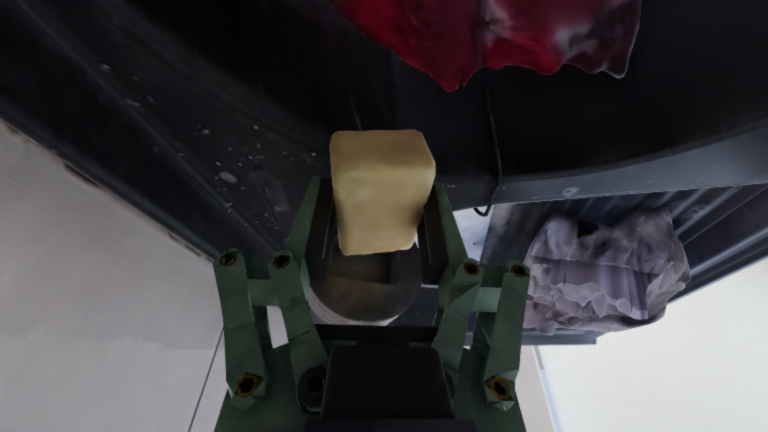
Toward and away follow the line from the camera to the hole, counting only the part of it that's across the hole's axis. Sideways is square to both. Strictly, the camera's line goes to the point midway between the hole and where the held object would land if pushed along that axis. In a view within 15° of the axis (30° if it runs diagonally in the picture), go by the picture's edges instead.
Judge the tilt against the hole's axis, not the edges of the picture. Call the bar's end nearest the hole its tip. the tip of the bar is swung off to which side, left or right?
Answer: right
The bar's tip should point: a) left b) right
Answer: a
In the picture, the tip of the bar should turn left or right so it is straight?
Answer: left
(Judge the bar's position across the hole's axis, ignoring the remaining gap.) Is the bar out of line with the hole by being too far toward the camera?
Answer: No
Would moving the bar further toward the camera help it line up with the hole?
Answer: Yes
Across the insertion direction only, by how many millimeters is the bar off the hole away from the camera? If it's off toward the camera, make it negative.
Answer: +8.8 mm
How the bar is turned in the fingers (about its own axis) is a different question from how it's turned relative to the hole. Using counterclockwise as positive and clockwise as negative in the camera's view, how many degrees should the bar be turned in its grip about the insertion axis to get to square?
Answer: -10°
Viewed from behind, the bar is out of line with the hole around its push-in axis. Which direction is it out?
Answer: Counterclockwise
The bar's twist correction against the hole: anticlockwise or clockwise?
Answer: The twist correction is clockwise.
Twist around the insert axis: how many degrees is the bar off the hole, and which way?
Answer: 11°, counterclockwise
